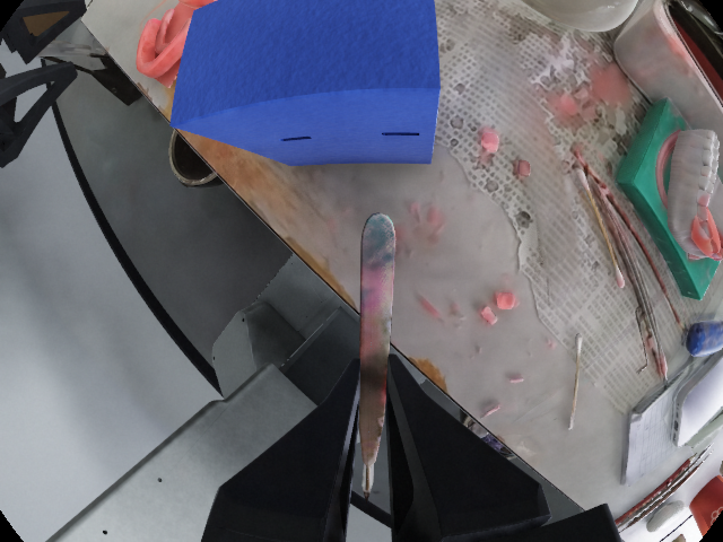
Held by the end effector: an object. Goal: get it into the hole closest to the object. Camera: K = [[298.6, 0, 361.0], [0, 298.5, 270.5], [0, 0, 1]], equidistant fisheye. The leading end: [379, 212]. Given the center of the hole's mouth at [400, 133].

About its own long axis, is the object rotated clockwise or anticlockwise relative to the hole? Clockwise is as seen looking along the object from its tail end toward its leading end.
clockwise
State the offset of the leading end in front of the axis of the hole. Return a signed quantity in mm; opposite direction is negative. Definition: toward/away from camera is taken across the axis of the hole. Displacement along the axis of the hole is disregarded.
-1.3
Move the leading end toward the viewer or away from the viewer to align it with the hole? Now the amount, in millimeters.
1.3 mm toward
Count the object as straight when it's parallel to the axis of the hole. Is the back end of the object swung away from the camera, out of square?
No
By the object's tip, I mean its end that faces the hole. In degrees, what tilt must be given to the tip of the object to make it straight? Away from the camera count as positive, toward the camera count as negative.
-2°
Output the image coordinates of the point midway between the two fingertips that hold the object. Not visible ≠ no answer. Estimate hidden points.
[373, 368]
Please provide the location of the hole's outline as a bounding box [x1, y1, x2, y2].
[381, 132, 419, 135]
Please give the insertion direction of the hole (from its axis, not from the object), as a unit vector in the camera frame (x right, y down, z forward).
[0.02, -0.98, -0.17]
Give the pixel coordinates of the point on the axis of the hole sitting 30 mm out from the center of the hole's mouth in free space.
[398, 220]
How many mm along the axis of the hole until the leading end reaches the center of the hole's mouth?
27.5 mm
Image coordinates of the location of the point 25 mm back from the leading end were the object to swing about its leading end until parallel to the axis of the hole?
[377, 284]
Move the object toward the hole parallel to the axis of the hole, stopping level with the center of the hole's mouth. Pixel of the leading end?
[381, 134]
